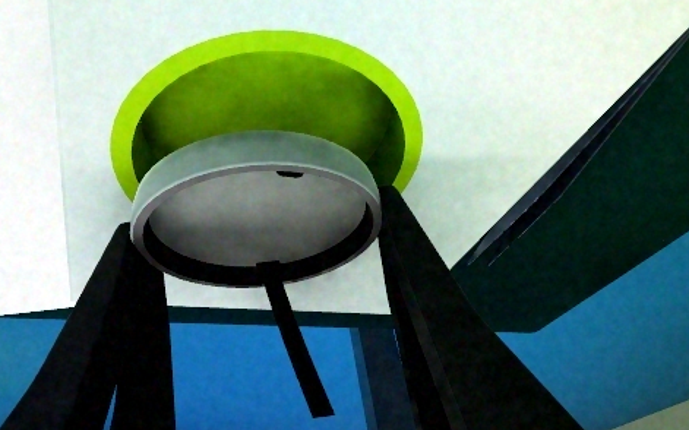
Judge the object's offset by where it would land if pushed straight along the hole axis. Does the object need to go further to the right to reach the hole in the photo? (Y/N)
Y

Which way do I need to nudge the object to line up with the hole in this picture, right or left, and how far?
Right, 3 mm

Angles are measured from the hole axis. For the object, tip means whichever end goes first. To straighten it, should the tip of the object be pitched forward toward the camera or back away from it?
The tip should be pitched back away from the camera.

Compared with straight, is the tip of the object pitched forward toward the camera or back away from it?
The tip is pitched forward toward the camera.

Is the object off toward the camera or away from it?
away
